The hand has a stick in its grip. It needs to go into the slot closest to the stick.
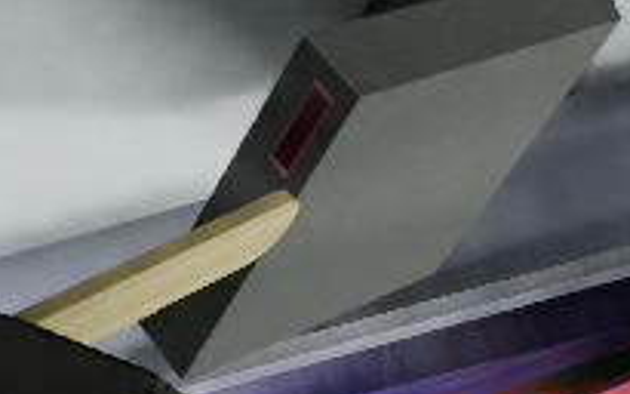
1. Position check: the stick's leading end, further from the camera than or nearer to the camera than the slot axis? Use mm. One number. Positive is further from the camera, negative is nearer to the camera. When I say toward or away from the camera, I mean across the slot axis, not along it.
-2
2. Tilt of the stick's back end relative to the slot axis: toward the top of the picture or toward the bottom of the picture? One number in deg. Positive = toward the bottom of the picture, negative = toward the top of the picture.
4
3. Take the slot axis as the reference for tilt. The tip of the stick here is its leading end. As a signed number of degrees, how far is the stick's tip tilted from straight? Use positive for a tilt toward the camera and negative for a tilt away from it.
-2°
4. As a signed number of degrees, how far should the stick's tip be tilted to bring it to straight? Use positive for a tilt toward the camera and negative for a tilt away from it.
+2°
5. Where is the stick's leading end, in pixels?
(286, 216)
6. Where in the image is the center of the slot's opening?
(300, 129)
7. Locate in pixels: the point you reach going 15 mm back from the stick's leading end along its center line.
(182, 266)
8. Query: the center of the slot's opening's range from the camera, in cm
17.1 cm
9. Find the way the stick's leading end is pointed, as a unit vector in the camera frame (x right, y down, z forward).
[0.62, -0.26, 0.74]
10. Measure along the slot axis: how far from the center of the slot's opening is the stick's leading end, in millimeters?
8 mm
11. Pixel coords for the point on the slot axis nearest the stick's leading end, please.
(245, 146)
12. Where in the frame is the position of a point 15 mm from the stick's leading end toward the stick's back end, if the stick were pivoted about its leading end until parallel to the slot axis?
(174, 257)
